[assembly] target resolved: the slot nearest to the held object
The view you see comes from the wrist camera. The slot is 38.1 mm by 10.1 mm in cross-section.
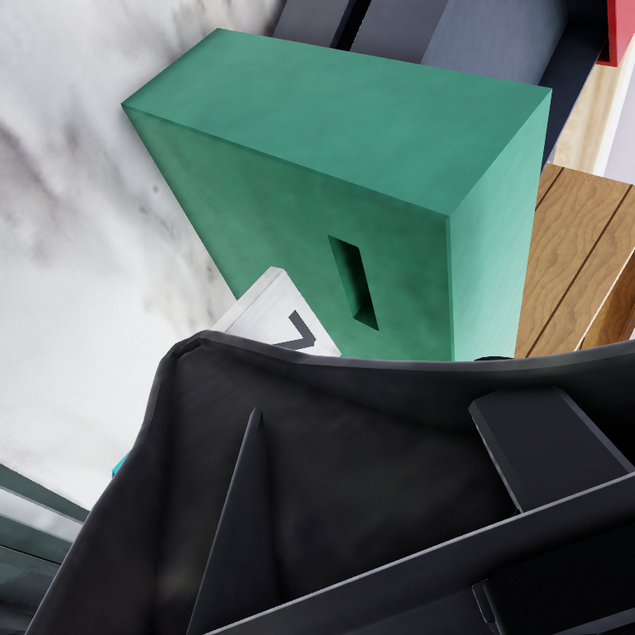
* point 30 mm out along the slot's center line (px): (288, 367)
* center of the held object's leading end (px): (308, 312)

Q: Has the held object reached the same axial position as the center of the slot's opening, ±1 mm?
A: no

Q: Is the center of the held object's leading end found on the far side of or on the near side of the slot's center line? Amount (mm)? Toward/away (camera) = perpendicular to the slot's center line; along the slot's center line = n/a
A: far side, 2.0 mm

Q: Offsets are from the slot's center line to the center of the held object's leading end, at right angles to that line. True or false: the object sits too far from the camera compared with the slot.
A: True

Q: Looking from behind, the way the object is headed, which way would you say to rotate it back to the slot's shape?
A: Clockwise.

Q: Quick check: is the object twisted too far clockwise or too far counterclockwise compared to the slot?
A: counterclockwise
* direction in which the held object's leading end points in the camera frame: [0.62, -0.71, 0.34]
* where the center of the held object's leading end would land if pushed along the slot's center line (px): (338, 277)
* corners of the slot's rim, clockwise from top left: (327, 234), (358, 247), (379, 331), (352, 318)
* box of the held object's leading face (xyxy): [270, 265, 342, 354]
